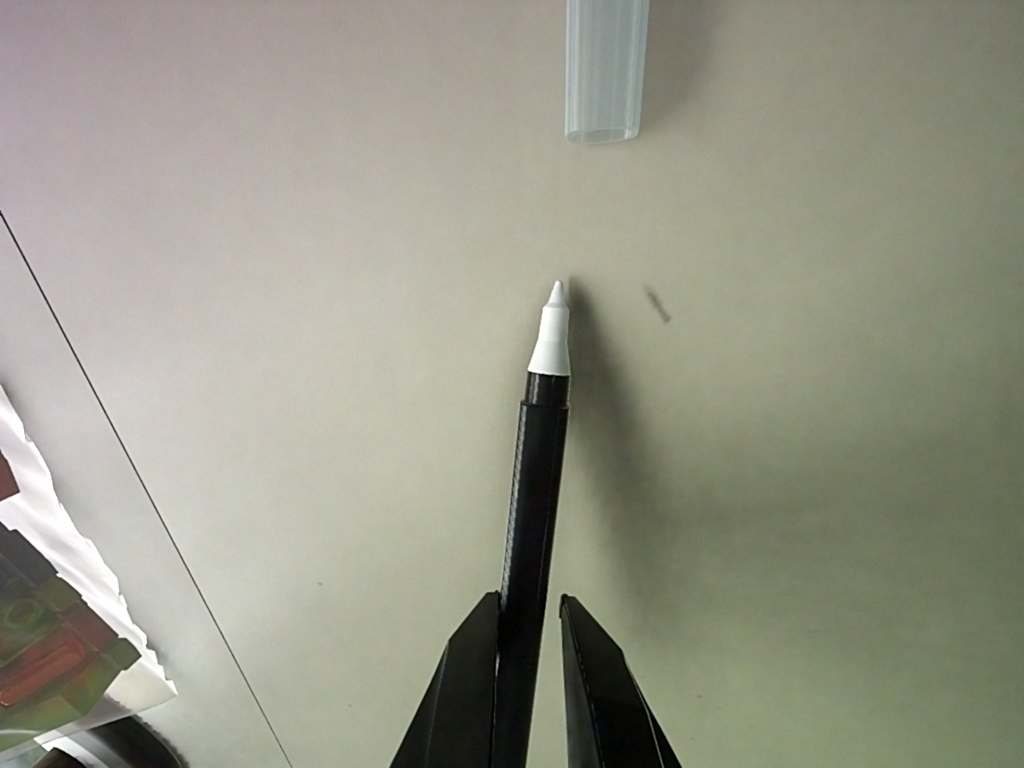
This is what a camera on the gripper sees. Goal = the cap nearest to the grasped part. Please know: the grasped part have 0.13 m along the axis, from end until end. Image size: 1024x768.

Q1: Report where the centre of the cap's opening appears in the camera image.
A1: (601, 136)

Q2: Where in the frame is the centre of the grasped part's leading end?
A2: (559, 279)

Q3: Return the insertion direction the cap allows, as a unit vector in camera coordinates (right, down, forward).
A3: [-0.05, -0.91, -0.40]

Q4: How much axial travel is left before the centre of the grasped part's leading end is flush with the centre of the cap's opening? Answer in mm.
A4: 21.0 mm

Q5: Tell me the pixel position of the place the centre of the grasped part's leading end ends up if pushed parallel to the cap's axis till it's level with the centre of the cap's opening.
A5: (560, 145)

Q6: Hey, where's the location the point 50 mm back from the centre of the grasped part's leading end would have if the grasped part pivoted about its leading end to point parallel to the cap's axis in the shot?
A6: (558, 492)

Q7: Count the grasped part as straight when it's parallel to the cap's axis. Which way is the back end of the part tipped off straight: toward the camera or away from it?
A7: The back end is tipped toward the camera.

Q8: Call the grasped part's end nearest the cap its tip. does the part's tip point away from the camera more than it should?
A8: yes

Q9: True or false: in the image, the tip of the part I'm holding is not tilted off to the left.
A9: True

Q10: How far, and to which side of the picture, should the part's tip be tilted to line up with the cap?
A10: 5° to the left

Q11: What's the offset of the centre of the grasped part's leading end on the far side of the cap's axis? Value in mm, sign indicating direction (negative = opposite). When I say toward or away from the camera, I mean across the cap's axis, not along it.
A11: 4.0
